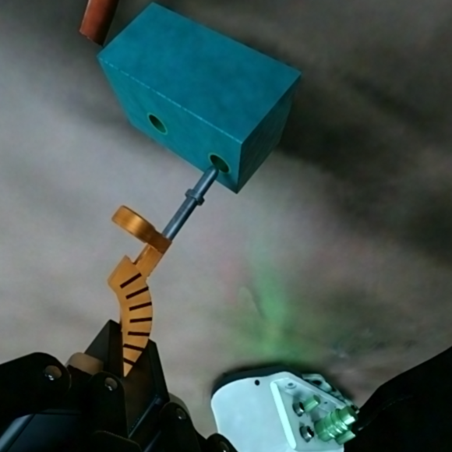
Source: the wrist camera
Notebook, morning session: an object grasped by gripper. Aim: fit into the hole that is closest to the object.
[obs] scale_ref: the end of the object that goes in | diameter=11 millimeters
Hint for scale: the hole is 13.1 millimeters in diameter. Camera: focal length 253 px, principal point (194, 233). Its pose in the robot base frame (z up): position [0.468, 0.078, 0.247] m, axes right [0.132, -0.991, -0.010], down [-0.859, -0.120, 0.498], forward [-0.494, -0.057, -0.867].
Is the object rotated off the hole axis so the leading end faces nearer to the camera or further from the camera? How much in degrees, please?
Further, 0.1°

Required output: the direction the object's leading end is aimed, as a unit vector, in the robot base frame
[0.70, -0.47, -0.53]

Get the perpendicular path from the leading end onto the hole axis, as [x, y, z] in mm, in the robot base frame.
[0.0, -0.1, 0.1]

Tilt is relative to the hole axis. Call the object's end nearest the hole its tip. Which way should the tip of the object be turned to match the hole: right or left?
Right

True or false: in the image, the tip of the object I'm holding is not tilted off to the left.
False

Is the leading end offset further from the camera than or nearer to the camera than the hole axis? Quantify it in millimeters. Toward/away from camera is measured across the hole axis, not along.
0 mm
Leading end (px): (215, 168)
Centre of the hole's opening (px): (219, 163)
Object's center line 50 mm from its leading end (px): (162, 242)
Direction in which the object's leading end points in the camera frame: [0.56, -0.81, 0.14]
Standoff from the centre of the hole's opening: 3 mm
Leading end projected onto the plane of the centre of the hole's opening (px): (219, 163)
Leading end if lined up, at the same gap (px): (215, 168)
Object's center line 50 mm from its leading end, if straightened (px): (156, 237)
